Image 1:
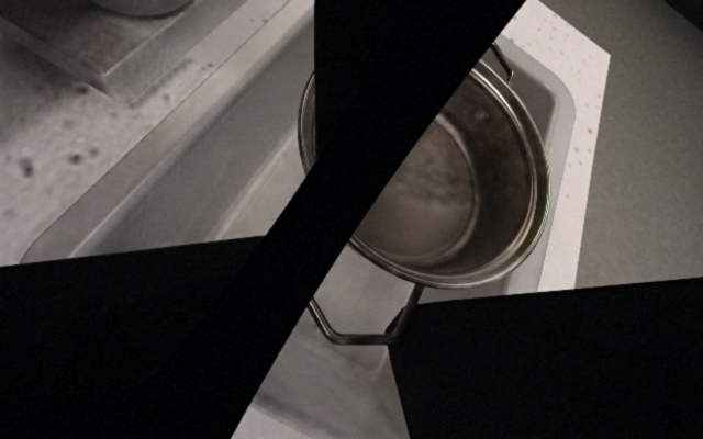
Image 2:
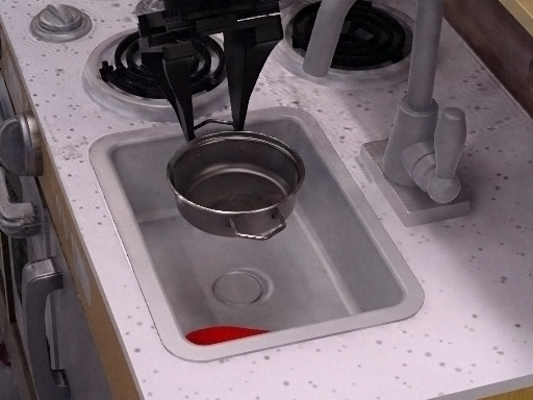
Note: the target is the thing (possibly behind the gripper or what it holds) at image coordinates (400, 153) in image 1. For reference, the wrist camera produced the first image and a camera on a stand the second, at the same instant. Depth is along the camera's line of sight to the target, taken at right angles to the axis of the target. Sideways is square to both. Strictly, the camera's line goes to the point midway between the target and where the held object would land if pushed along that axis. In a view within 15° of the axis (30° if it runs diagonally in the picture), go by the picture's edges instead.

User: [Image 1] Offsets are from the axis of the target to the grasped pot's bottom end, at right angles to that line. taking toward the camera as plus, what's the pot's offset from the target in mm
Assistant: +12.4 mm
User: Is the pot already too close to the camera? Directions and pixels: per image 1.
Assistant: Yes
